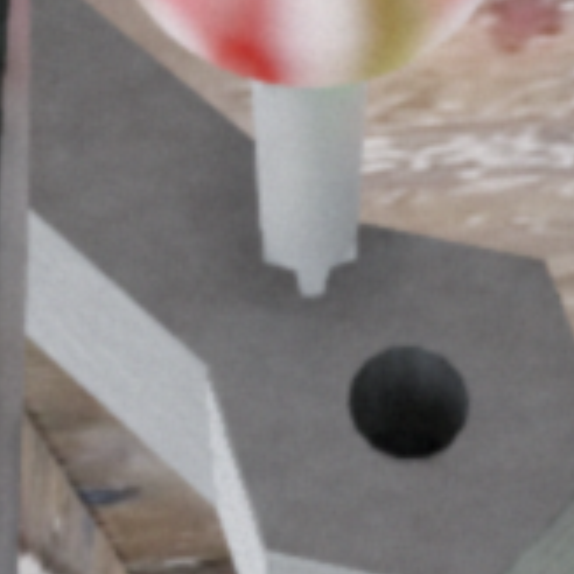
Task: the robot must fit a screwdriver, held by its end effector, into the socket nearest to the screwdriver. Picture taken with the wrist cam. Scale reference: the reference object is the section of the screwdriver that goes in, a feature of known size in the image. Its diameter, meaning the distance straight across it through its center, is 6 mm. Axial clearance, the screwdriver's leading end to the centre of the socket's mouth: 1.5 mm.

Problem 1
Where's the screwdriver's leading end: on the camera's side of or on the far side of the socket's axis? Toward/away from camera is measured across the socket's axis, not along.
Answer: Far side
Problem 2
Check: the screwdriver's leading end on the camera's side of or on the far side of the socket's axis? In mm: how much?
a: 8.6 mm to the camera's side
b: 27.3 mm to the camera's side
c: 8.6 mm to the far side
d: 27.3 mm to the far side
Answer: c
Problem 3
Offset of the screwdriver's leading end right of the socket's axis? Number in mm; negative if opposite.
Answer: -6.5
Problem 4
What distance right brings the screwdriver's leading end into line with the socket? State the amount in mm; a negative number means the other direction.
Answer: 6.5
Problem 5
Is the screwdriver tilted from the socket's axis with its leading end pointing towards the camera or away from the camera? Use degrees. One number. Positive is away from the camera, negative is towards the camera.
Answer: 11
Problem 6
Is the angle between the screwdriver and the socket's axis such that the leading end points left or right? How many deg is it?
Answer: Left, 1°
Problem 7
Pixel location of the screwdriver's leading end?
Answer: (309, 262)
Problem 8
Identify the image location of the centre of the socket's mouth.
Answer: (408, 402)
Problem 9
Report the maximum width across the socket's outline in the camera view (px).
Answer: 120 px
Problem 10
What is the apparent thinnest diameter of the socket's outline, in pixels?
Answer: 112 px
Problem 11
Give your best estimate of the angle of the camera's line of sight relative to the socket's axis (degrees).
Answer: 21°
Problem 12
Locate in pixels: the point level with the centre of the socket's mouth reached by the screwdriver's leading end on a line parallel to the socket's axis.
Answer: (309, 272)
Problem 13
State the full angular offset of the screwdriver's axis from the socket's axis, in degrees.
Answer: 11°
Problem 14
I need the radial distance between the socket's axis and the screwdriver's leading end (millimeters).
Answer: 10.8 mm
